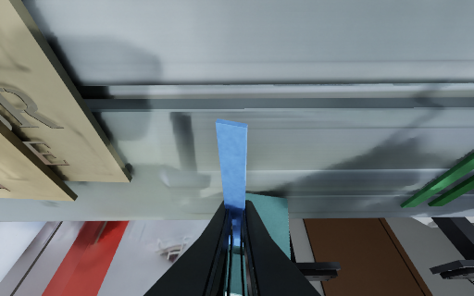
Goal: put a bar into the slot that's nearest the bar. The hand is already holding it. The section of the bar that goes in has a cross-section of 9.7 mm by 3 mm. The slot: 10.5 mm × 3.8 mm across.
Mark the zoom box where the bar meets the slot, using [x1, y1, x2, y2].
[160, 196, 260, 296]
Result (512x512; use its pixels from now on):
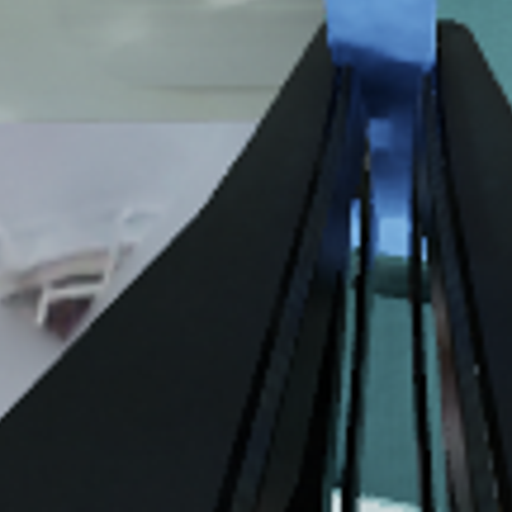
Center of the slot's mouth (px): (394, 281)
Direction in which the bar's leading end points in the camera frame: [0.01, 0.79, 0.61]

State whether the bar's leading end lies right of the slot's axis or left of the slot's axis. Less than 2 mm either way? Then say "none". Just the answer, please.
none

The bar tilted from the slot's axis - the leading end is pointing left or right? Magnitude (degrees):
Right, 1°
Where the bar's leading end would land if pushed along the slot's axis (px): (391, 256)

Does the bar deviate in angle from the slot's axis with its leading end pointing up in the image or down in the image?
Down

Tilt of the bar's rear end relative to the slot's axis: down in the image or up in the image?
Up
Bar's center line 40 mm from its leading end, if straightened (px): (390, 102)
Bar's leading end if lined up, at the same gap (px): (394, 267)

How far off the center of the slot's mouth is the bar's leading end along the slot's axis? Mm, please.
Can't tell exactly from nearly end-on: probably 0 to 9 mm. A side view would help.

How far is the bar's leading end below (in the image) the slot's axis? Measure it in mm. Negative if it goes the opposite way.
-3

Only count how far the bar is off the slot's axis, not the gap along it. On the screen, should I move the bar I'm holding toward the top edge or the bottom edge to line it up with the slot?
bottom
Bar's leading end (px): (391, 242)
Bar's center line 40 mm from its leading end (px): (386, 54)
